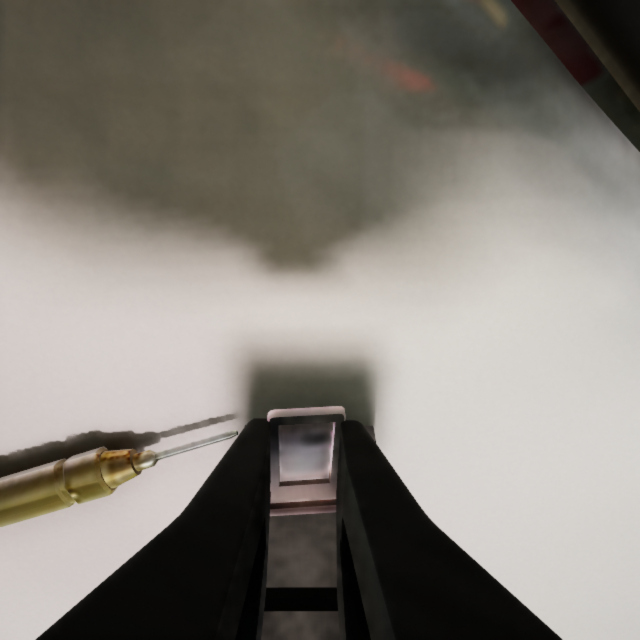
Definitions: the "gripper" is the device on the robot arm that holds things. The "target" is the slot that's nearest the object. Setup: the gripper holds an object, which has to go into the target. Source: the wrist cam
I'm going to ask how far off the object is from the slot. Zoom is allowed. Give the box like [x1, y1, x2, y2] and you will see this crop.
[130, 300, 470, 640]
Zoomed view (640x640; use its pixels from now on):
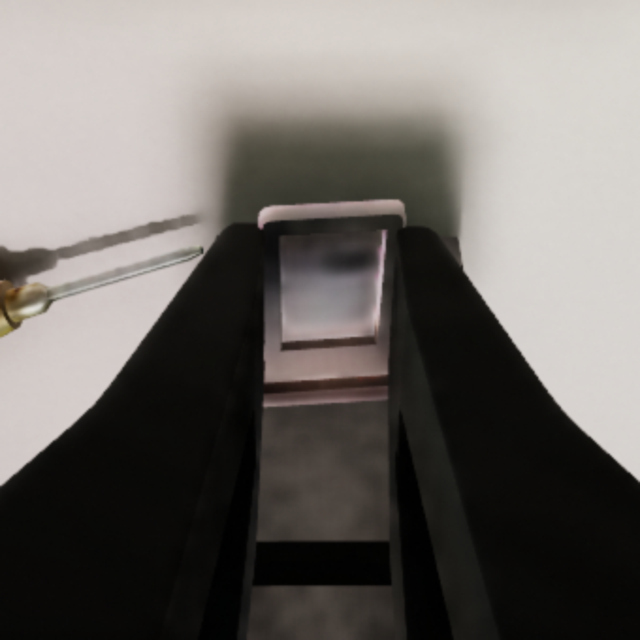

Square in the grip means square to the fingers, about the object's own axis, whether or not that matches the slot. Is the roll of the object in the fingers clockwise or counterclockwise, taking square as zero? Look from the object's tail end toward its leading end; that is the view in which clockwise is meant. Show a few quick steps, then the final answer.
Across its leading end, its midline runs from (237,399) to (414,387)
Square in the fingers, that would run from (237,395) to (414,392)
So it's rolled about 4° counterclockwise
Answer: counterclockwise

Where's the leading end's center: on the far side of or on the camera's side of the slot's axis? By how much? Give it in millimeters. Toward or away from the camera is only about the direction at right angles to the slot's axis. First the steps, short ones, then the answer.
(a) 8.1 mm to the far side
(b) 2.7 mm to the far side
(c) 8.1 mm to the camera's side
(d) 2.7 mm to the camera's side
Leading end at (326,393), slot at (345,563)
Gap along the axis ≈ 19.0 mm
Pushed straight in, it lands at (320,537)
Its miss has a component of 24.0 px away from the camera
Scale that way ≈ 8.94 px/mm
Offset = 24.0 / 8.94 = 2.7 mm
Answer: b

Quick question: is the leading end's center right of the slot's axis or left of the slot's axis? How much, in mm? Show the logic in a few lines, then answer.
Leading end at (326,393), slot at (345,563)
Gap along the axis ≈ 19.0 mm
Pushed straight in, it lands at (320,537)
Its miss has a component of 25.6 px left
Scale that way ≈ 10.7 px/mm
Offset = 25.6 / 10.7 = 2.4 mm
Answer: 2.4 mm left

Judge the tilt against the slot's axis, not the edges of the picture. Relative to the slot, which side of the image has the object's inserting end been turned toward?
Right

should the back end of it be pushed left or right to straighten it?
right

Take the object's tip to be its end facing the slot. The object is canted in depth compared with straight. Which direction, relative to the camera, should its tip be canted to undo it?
Toward the camera

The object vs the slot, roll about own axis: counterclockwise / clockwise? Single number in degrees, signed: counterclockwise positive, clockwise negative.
2

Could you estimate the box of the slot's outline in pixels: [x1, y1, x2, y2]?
[248, 540, 442, 586]

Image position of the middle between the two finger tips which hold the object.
(328,279)

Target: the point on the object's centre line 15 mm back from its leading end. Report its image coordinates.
(320,266)

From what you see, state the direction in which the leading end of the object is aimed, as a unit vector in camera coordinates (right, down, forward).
[0.02, 0.83, 0.55]

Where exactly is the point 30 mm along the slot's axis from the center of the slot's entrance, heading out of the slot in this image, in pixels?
(357,322)

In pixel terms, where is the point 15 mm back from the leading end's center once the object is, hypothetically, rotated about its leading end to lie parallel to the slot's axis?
(331,262)

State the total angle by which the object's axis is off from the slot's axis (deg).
4
